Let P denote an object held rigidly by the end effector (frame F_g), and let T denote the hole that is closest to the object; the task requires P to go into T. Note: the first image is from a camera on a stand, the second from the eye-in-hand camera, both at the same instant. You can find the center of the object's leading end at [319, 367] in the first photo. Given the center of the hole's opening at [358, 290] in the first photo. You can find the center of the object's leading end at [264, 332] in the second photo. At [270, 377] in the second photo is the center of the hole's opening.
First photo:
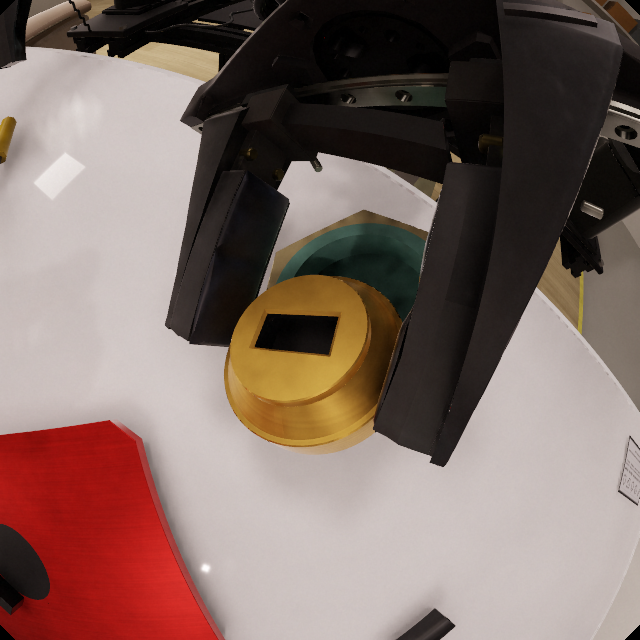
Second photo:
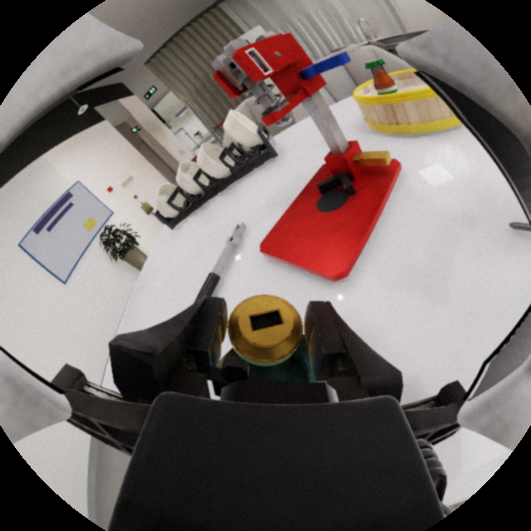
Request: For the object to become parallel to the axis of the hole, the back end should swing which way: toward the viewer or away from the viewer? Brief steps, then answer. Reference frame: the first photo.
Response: Leading end at [319, 367]
10 mm back along its center line: [305, 347]
If it were straight, that would be at [307, 352]
The difference has a component of 5.4 px away from the viewer
At about 4.13 px/mm, that's 5.4 / 4.13 = 1.3 mm
Its back end leans asin(1.3 / 10) = 7° that way, so its leading end points toward the viewer
Final answer: toward

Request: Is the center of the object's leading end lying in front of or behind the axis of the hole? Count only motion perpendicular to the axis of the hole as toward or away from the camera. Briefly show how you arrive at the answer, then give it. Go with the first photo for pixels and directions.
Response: The first photo: leading end at [319, 367], hole at [358, 290]
The second photo: leading end at [264, 332], hole at [270, 377]
Let g be the gap along the axis, d the offset away from the first photo's camera, and s the offset to the right in the first photo
s ≈ -17.9 mm
In the first photo it looks -15.5 mm out along the axis: 0.56 g + 0.82 d + 0.15 s = -15.5
In the second photo it looks 27.7 mm out along the axis: 0.28 g - 0.73 d - 0.62 s = 27.7
Solving: g = 6.7 mm, d = -20.2 mm
Final answer: in front

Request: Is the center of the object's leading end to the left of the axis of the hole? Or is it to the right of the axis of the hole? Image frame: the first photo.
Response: left

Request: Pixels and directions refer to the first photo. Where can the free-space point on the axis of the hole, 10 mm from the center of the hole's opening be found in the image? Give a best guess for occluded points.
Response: [353, 270]

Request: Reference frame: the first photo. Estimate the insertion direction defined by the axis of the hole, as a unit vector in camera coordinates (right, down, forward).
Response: [0.25, 0.45, 0.85]

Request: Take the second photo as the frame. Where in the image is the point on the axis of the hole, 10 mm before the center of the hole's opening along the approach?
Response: [269, 372]

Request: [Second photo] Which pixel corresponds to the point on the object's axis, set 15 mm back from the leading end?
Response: [265, 321]

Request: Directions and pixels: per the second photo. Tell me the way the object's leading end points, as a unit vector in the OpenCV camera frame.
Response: [-0.04, 0.65, 0.76]

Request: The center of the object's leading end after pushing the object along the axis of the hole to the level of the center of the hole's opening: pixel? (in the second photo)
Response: [265, 336]

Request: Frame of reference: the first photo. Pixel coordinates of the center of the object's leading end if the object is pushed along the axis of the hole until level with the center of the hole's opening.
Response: [325, 375]
